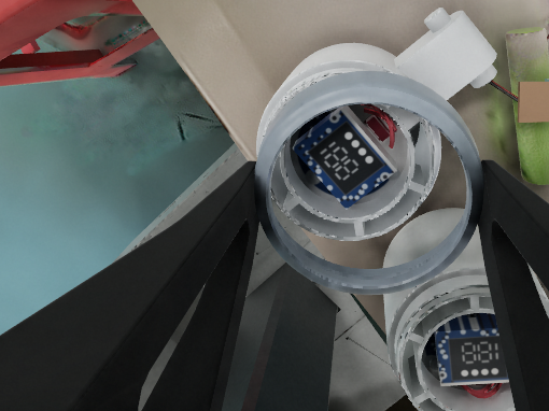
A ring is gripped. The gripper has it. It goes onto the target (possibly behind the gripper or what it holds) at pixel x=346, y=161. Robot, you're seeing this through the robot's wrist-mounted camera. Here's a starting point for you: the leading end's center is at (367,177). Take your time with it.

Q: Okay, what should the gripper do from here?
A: Swing the ring's back end 3° toward the camera, pivoting on its leading end. Shift the ring 6.1 mm left. Then push it straight on.
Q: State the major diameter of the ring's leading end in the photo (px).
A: 220
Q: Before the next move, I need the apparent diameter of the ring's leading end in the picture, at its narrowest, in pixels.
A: 201
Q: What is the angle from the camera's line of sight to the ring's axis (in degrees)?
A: 28
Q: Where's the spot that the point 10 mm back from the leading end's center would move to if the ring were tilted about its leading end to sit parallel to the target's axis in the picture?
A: (367,194)
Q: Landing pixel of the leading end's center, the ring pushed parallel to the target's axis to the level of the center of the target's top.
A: (367,163)
